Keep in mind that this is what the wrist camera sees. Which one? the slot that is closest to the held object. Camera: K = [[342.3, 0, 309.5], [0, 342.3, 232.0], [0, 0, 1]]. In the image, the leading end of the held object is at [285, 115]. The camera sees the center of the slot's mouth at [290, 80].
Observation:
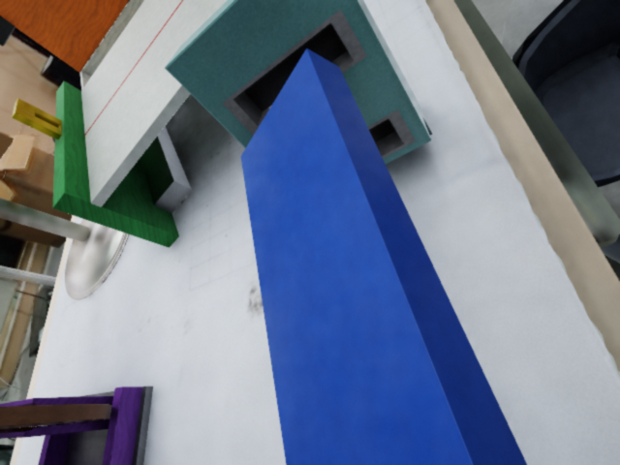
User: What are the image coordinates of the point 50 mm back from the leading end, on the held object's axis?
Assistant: [314, 221]
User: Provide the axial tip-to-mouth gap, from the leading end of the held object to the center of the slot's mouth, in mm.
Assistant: 29 mm
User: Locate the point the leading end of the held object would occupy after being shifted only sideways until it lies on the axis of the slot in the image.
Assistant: [285, 115]
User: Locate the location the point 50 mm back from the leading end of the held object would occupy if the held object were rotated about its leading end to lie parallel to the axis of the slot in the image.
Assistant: [272, 208]
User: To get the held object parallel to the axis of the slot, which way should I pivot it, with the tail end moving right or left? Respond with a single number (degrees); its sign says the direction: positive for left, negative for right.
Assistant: 15
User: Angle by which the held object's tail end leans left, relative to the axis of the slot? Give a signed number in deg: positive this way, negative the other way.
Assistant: -15
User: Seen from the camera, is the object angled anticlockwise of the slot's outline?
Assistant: Yes
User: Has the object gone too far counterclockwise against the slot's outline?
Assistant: Yes
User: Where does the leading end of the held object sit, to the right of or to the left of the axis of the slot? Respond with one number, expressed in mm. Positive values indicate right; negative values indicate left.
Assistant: 0
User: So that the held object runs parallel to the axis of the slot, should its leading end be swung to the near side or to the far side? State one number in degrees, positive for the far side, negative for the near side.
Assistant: 6
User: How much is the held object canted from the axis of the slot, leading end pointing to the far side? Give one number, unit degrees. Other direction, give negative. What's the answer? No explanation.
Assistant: -6
